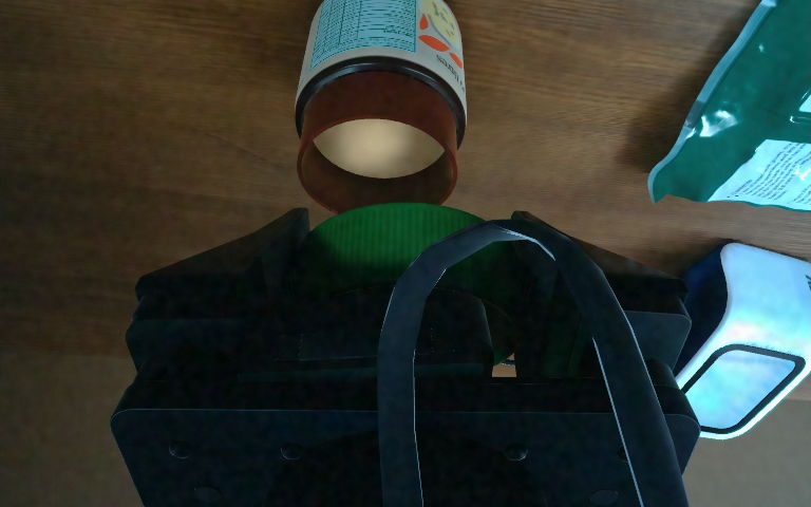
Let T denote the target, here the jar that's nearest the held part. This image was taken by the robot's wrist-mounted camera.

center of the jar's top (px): (377, 175)
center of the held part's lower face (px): (407, 269)
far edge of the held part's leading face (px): (402, 319)
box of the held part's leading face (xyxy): [296, 201, 517, 319]
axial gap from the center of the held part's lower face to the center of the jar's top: 47.6 mm
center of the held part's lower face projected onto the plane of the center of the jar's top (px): (410, 156)
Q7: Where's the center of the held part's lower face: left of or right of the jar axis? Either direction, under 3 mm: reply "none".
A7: right
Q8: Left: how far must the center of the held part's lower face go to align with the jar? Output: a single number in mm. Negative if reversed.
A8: +11.6
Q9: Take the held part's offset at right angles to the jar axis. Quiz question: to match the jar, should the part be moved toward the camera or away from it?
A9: Away from it
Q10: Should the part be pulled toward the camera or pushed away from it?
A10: pushed
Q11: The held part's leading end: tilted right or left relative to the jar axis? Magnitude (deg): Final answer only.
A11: 0.5° left
